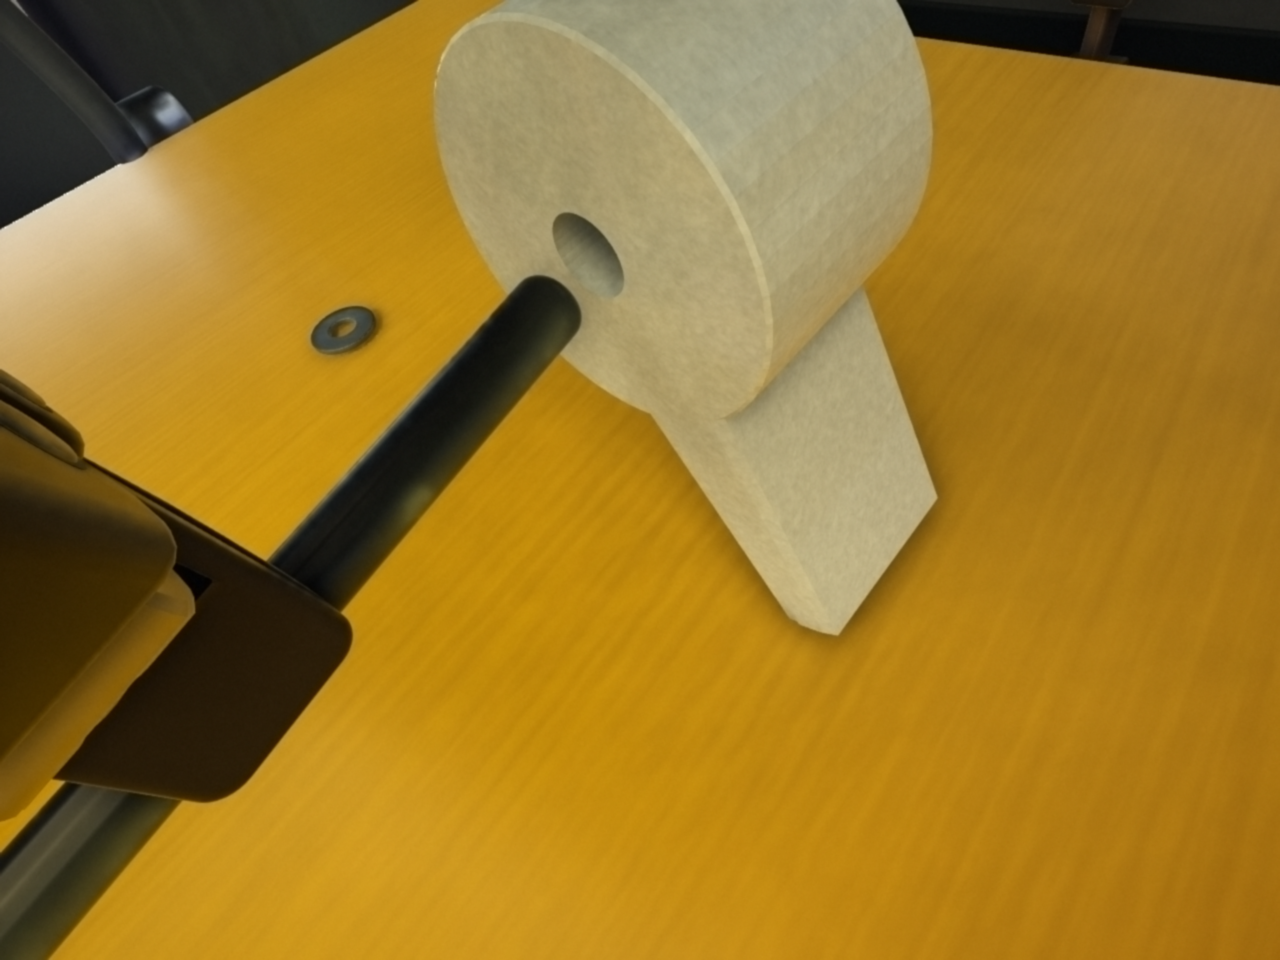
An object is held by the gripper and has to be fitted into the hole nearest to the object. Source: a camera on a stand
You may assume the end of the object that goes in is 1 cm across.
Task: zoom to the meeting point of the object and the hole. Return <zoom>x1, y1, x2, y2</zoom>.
<zoom>320, 180, 730, 590</zoom>
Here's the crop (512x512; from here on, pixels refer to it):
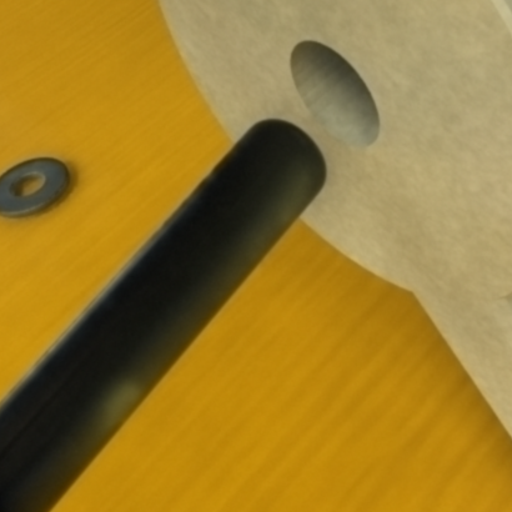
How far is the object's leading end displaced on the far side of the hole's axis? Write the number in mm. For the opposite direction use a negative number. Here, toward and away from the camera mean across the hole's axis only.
+2
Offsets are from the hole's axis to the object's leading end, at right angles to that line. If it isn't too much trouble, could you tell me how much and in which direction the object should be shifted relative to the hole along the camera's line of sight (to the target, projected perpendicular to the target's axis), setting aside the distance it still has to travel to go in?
2 mm toward the camera
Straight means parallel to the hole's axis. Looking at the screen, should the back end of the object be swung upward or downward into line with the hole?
upward
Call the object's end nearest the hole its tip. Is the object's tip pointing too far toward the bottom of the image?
No
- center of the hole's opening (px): (334, 96)
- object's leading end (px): (300, 143)
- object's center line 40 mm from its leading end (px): (48, 430)
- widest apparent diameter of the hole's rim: 125 px
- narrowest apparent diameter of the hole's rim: 61 px
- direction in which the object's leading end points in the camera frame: [0.56, -0.76, 0.33]
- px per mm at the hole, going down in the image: 9.6
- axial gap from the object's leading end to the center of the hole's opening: 5 mm
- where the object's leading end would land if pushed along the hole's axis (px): (334, 114)
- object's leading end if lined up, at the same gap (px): (299, 124)
